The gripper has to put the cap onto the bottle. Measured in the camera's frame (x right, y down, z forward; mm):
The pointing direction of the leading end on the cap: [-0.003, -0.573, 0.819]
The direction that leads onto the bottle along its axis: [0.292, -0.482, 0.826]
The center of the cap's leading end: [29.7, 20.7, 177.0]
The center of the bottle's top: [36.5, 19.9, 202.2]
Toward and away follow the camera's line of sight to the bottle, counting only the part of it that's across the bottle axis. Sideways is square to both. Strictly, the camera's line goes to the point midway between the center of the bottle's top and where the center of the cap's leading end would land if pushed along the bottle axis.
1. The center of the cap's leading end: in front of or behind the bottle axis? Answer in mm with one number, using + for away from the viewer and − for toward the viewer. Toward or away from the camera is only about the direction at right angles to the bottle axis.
-11.9
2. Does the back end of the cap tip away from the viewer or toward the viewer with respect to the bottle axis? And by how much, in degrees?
3° away
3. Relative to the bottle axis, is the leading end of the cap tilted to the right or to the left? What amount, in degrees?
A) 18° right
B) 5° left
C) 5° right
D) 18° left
D
